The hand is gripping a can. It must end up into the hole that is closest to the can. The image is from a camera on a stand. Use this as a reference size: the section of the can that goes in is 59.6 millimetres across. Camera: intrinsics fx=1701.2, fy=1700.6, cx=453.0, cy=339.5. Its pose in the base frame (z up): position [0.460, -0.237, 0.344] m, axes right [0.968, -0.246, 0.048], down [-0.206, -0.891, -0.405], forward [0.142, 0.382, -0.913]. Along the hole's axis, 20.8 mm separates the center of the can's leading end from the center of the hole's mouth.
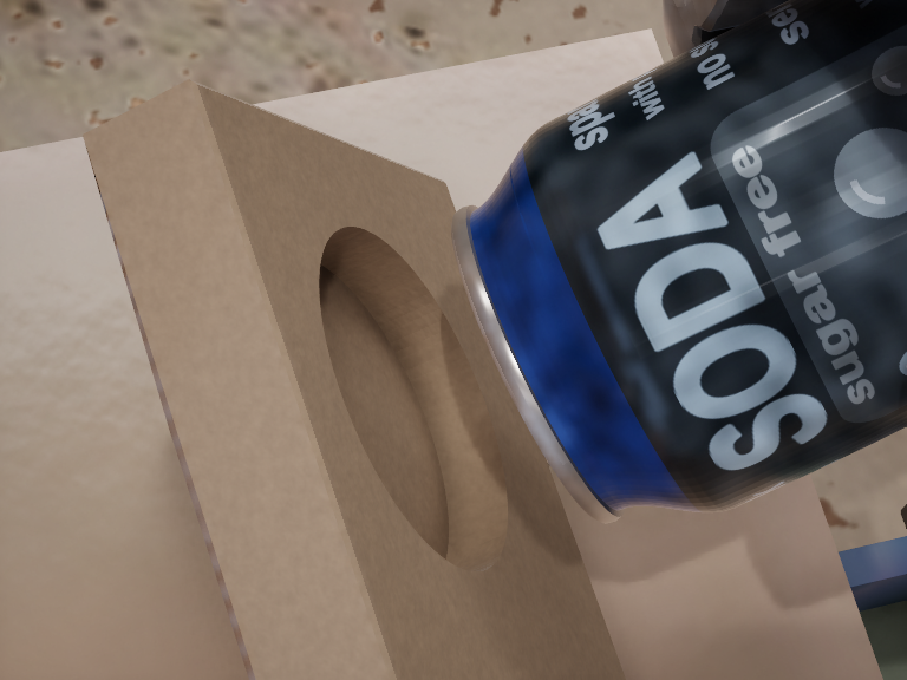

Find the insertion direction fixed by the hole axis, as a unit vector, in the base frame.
[-0.87, 0.00, -0.49]
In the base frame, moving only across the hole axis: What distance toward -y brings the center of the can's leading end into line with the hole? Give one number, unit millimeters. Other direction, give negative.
-4
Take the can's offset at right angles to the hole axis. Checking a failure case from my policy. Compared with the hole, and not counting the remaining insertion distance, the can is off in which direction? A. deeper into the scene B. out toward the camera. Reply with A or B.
B
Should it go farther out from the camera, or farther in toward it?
Farther out from the camera, 5 mm.
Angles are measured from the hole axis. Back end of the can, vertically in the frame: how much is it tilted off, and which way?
2.8°, up
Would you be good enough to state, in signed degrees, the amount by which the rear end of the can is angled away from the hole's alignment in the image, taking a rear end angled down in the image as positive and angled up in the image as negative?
-2.8°
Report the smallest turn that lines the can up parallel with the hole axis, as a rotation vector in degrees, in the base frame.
[3, -6, -5]
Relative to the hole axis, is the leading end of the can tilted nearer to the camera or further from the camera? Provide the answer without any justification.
nearer
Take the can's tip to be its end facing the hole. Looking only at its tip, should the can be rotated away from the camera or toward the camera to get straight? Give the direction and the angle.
Away from the camera, 7.1°
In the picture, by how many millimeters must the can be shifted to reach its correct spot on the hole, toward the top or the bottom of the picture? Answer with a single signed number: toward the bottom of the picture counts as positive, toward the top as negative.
-3 mm
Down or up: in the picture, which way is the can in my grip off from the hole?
down
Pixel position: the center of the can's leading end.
[530, 367]
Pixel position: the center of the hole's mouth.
[419, 396]
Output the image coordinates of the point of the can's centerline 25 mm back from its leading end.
[674, 298]
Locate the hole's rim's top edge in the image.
[347, 226]
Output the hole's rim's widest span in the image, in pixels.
370
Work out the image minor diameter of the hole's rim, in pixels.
131
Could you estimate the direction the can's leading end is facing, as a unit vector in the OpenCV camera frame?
[-0.88, 0.43, 0.20]
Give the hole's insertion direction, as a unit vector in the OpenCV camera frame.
[-0.87, 0.38, 0.32]
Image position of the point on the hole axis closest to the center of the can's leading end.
[531, 348]
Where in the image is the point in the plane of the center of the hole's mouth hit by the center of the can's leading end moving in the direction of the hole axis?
[416, 415]
